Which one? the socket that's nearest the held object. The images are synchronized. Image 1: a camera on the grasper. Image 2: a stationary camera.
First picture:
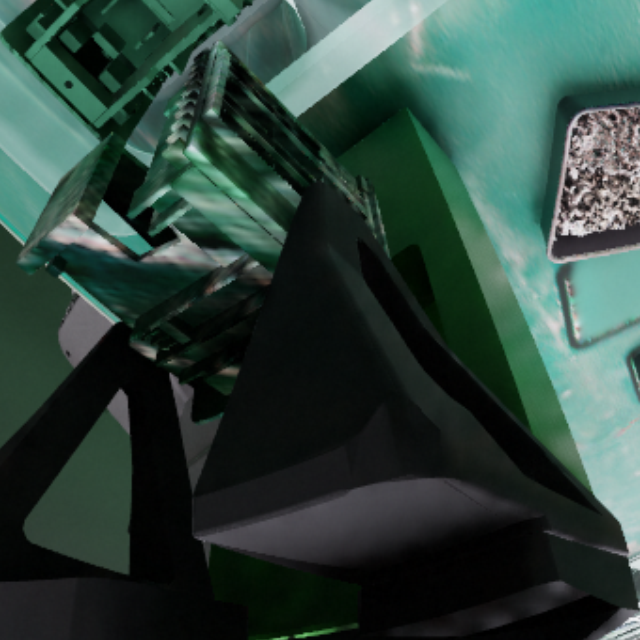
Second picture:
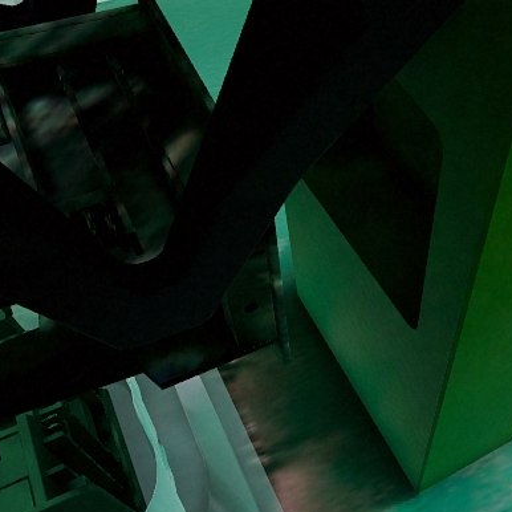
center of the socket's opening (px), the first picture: (338, 368)
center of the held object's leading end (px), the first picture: (288, 304)
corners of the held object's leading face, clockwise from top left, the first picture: (212, 282), (372, 176), (408, 335), (192, 438)
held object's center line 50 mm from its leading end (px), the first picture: (136, 175)
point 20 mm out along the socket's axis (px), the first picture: (289, 331)
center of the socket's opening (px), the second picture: (344, 149)
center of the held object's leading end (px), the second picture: (223, 191)
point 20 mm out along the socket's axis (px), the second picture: (252, 183)
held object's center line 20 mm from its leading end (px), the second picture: (120, 224)
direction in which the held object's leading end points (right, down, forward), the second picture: [0.87, -0.37, 0.32]
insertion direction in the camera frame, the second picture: [0.87, -0.40, 0.29]
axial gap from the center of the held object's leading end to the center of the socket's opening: 25 mm
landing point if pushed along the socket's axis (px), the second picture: (336, 150)
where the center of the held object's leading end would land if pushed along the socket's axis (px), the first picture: (349, 353)
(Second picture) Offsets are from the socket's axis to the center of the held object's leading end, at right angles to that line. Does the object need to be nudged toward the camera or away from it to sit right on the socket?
Toward it
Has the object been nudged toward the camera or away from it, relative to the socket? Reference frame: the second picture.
Away from it
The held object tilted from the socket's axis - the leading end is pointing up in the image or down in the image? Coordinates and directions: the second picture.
down
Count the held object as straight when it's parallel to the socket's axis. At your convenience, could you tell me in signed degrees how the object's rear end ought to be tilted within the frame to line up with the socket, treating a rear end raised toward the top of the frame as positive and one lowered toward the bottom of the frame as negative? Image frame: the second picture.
-2°
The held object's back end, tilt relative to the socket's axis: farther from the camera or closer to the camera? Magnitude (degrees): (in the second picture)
closer, 1°
